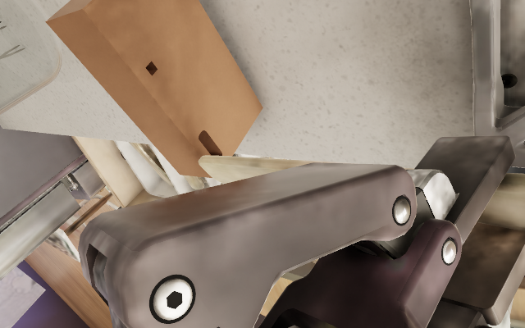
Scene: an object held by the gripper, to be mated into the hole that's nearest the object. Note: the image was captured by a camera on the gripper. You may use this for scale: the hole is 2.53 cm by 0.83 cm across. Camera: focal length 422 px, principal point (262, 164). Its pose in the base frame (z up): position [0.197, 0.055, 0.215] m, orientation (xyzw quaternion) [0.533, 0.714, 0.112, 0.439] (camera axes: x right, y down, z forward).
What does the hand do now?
Tilt the object's tail end 16.1 degrees away from the camera, pivoting on its leading end. Shift the object 14 mm up in the image and 8 mm away from the camera. Then slide it straight in.
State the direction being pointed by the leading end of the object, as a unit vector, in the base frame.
[0.61, -0.77, -0.21]
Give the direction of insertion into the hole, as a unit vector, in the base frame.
[0.47, -0.88, 0.00]
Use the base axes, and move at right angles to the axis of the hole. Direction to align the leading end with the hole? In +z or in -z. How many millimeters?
15 mm -z
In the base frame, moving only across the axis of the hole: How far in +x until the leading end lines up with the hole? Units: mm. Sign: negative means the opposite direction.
-5
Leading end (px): (207, 168)
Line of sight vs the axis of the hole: 44.5 degrees
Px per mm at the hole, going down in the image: 1.5
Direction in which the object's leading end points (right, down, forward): [-0.58, -0.04, 0.81]
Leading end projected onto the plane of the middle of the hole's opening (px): (200, 168)
